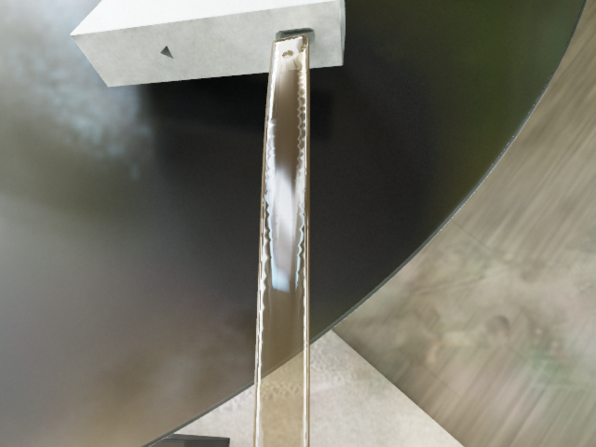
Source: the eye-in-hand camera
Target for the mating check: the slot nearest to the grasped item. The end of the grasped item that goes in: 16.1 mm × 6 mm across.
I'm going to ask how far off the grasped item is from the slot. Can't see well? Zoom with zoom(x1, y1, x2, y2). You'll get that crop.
zoom(250, 0, 380, 130)
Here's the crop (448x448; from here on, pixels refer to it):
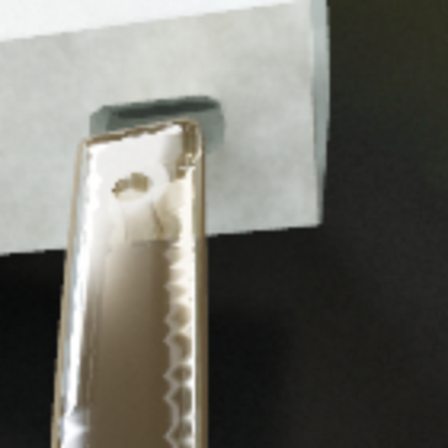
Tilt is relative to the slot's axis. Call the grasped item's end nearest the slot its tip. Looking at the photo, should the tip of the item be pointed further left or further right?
It should be pointed further right.
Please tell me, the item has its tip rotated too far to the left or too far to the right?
Too far to the left.
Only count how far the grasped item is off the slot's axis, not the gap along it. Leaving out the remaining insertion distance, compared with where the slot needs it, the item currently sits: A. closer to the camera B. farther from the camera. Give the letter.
B
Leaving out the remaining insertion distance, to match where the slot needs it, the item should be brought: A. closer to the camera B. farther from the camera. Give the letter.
A
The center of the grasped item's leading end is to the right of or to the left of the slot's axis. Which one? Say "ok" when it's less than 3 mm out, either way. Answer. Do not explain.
ok
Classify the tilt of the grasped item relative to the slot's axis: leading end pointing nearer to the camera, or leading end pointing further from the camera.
Nearer
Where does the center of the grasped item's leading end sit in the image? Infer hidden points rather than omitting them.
(140, 141)
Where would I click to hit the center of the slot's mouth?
(157, 130)
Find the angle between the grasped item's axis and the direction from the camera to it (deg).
32 degrees
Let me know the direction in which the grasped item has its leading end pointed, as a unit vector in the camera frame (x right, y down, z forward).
[0.01, -0.88, 0.47]
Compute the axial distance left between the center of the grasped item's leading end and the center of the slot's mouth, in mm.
2 mm
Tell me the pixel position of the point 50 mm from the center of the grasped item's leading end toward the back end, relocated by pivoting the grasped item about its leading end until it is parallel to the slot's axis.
(77, 411)
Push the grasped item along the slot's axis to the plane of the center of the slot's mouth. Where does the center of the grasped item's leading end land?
(142, 133)
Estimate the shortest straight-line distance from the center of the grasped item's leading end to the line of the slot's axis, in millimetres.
2 mm
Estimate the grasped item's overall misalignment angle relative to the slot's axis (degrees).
7 degrees
